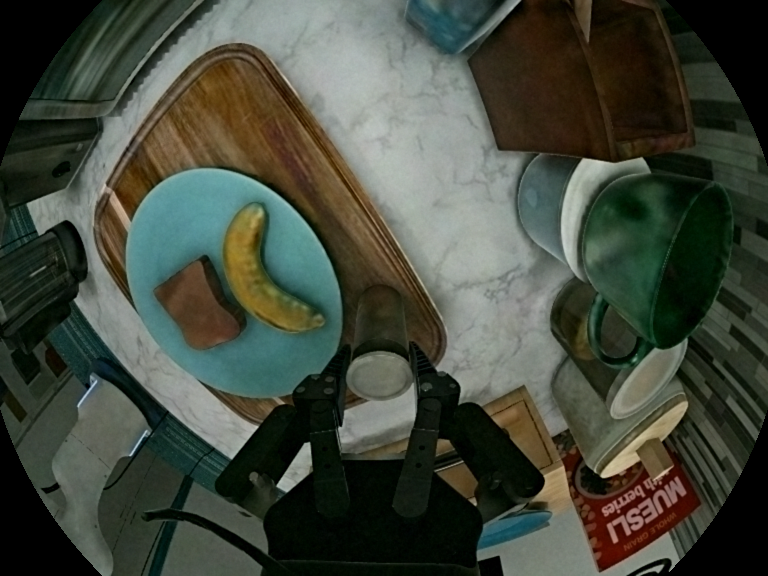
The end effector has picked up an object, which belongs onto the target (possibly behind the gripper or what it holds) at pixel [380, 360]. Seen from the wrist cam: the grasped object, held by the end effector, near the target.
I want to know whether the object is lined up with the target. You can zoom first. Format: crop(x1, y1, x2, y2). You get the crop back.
crop(310, 320, 420, 430)
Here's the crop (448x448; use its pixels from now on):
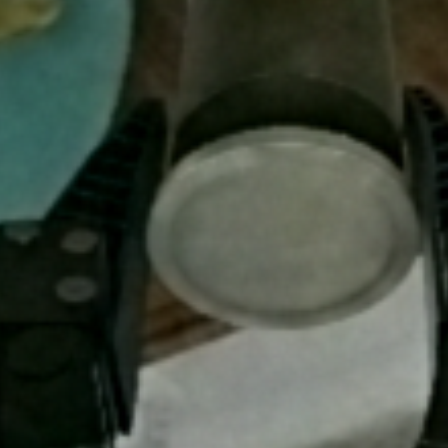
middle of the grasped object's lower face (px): (284, 224)
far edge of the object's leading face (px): (284, 309)
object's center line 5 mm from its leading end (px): (284, 247)
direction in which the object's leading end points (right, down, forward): [-0.01, -0.47, 0.88]
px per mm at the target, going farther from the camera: 4.5
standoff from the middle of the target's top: 13 mm
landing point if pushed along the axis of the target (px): (284, 168)
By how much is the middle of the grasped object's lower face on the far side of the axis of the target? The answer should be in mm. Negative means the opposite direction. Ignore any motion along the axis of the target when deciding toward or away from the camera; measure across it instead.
+1
